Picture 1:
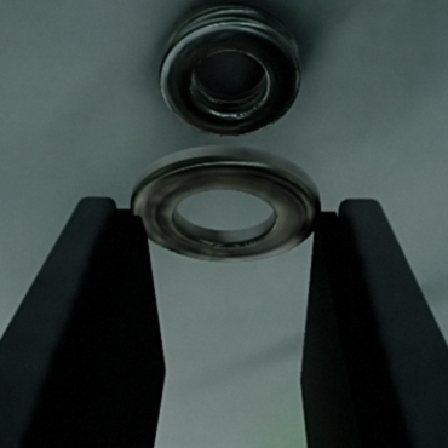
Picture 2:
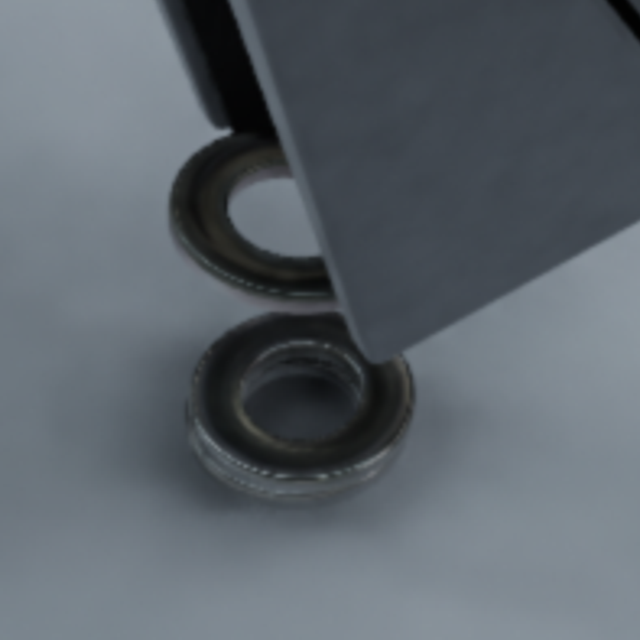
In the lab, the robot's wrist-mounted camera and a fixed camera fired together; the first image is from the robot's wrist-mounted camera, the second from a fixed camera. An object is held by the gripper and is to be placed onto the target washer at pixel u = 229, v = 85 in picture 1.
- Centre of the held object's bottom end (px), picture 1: (224,204)
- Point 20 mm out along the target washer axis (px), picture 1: (229,192)
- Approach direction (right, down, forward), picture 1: [0.05, -0.71, 0.71]
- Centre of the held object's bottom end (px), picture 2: (291,225)
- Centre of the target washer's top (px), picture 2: (302,390)
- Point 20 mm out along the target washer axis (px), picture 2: (296,237)
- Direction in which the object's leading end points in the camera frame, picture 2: [-0.22, 0.65, 0.72]
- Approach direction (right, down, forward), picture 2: [-0.11, 0.63, 0.77]
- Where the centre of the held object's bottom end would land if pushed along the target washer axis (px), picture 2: (298,397)
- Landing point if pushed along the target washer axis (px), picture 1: (225,81)

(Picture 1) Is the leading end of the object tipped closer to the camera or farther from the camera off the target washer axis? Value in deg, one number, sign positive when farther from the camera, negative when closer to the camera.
-7

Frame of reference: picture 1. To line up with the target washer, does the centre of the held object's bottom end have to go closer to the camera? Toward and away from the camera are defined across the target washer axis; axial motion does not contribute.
No

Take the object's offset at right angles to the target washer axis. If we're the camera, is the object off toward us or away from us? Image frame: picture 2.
toward us
